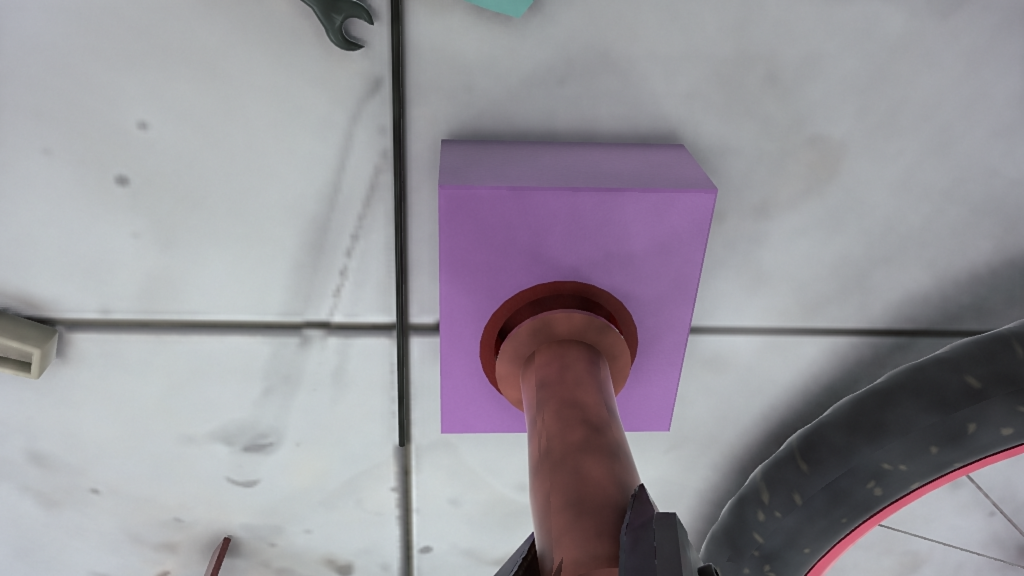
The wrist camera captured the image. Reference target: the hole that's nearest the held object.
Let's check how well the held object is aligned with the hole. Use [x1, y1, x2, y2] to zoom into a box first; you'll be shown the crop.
[270, 96, 750, 576]
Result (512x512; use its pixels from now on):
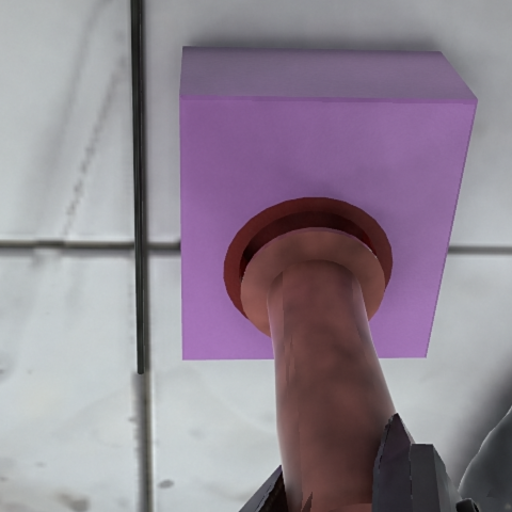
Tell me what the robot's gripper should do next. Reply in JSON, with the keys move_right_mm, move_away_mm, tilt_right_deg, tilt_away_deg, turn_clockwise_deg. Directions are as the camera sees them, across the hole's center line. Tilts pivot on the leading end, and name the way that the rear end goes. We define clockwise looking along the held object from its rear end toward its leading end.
{"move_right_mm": -0.2, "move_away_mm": 3.3, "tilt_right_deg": 1, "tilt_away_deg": -1, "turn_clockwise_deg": 0}
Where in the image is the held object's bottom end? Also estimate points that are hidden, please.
[311, 285]
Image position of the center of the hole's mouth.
[308, 270]
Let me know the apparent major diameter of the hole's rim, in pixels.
139 px
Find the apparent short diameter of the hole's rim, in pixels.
112 px
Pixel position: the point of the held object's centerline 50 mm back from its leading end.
[334, 411]
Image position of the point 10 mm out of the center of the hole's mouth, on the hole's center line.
[312, 289]
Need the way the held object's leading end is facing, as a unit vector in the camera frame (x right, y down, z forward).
[-0.05, -0.53, 0.85]
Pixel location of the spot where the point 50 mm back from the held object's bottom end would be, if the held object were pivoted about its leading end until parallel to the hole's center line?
[336, 407]
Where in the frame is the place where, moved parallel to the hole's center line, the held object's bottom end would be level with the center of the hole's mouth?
[307, 261]
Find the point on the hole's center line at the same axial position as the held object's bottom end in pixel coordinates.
[313, 294]
